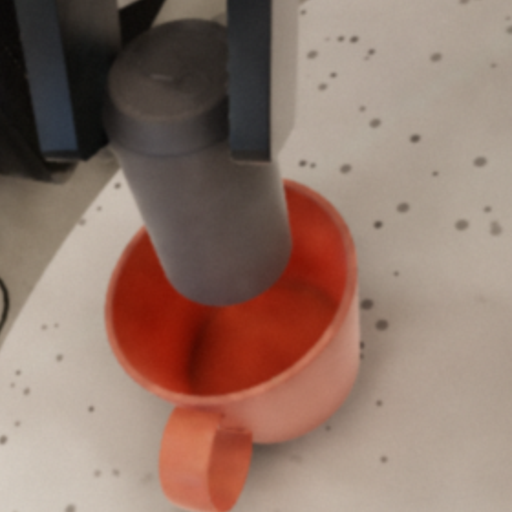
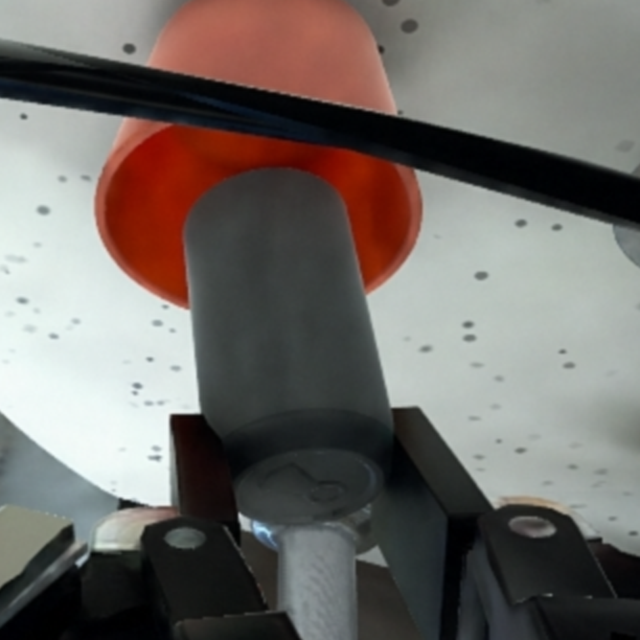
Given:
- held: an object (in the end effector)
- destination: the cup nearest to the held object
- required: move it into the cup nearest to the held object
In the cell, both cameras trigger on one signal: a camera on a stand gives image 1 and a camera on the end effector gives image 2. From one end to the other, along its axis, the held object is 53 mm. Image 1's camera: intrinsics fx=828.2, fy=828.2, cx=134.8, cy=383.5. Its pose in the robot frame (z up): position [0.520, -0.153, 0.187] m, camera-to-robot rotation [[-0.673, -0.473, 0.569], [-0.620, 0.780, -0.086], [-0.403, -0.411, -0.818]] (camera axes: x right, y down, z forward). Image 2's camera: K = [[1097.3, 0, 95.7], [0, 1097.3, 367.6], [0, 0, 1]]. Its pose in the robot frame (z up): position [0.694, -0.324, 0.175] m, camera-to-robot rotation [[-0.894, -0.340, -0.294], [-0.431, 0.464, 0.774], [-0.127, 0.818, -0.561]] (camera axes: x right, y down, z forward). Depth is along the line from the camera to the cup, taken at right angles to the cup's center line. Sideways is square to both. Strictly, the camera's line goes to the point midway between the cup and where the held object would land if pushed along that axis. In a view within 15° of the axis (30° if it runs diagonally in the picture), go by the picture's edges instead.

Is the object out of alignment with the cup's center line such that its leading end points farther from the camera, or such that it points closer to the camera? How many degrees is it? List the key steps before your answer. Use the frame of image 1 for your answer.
If it were straight, the object would be seen about 38° from end-on
It's seen about 35° from end-on
Its rear end leans 38 - 35 = 3° closer to the camera, so its leading end points farther from the camera
Answer: Farther, 3°

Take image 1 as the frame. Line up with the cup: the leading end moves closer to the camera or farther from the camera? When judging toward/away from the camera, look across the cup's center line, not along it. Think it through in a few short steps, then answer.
Image 1: leading end at [227, 254], cup at [222, 282]
Image 2: leading end at [263, 220], cup at [254, 224]
Let g be the gap along the axis, d the offset away from image 1's camera, and s the offset to the right in image 1
s ≈ 4.1 mm
In image 1 it looks 4.5 mm out along the axis: 0.6 g + 0.8 d - 0.01 s = 4.5
In image 2 it looks -0.9 mm out along the axis: 0.74 g - 0.55 d - 0.39 s = -0.9
Solving: g = 3.3 mm, d = 3.2 mm
Answer: Closer

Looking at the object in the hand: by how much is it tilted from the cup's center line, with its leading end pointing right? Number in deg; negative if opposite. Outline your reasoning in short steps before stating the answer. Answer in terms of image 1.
Leading end at [227, 254]
50 mm back along its center line: [178, 84]
If it were straight, that would be at [133, 93]
The difference has a component of 42.7 px right
At about 6.19 px/mm, that's 42.7 / 6.19 = 6.9 mm
Its rear end leans asin(6.9 / 50) = 8° that way, so its leading end points left
Answer: -8
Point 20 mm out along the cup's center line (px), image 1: [190, 231]
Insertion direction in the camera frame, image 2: [0.13, -0.82, 0.56]
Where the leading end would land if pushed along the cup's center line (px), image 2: [264, 205]
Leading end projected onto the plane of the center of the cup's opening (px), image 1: [232, 263]
